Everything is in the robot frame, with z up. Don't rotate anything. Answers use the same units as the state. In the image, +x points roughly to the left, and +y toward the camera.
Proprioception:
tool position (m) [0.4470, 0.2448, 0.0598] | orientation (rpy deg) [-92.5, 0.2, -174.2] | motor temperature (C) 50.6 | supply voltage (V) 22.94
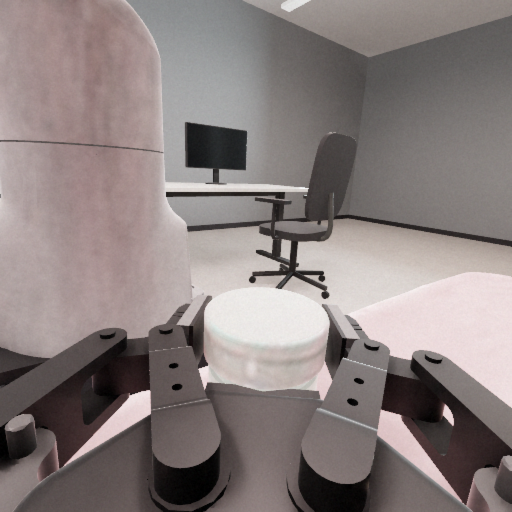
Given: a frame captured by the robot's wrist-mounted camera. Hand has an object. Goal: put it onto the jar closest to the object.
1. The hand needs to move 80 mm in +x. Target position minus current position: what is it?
[0.0800, 0.0000, 0.0000]
